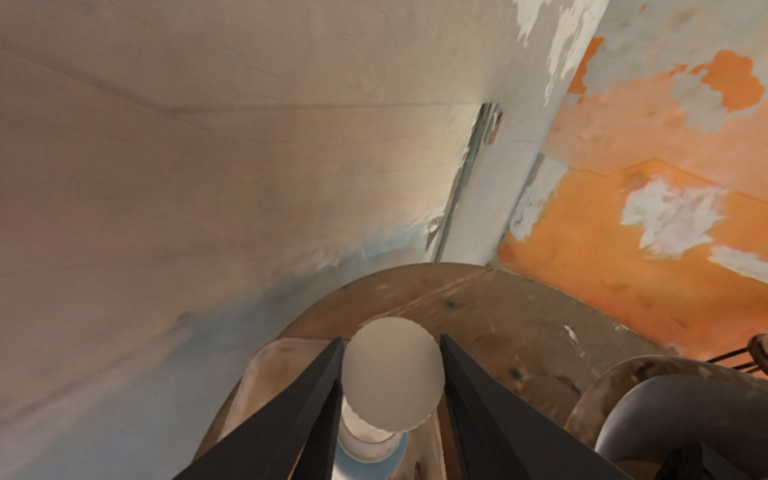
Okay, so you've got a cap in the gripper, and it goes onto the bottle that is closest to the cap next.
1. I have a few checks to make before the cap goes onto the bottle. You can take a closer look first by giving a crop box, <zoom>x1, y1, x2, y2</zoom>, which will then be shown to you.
<zoom>250, 250, 480, 480</zoom>
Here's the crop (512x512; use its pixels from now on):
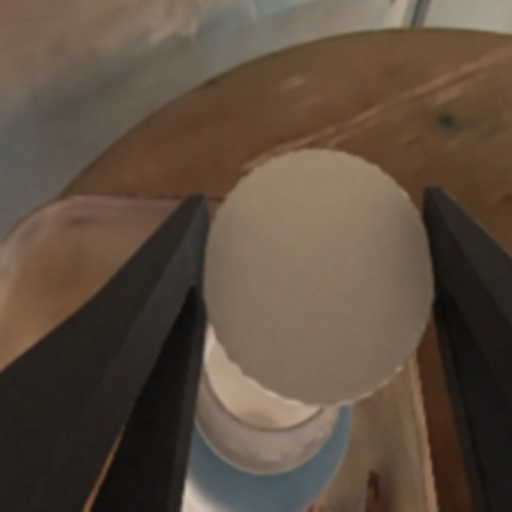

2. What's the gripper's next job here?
Tilt the cap's upper end 5° right and 15° away from the camera, pivoting on its bottom. Shift the cap 0.0056 m left and 0.0015 m towards the camera. Then push it straight on.

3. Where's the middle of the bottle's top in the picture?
[274, 342]

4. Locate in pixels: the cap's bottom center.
[318, 276]

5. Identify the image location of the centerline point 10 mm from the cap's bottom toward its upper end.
[317, 264]

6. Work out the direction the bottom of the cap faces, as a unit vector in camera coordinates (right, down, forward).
[0.05, 0.62, 0.78]

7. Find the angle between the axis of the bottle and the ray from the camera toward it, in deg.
20°

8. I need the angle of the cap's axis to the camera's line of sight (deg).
11°

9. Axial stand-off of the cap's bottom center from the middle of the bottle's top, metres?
0.0333 m

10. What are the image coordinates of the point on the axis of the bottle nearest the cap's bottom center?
[288, 275]

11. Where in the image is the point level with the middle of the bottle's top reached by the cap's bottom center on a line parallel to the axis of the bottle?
[299, 343]

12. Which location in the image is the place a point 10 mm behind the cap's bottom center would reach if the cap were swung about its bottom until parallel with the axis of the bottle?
[325, 251]
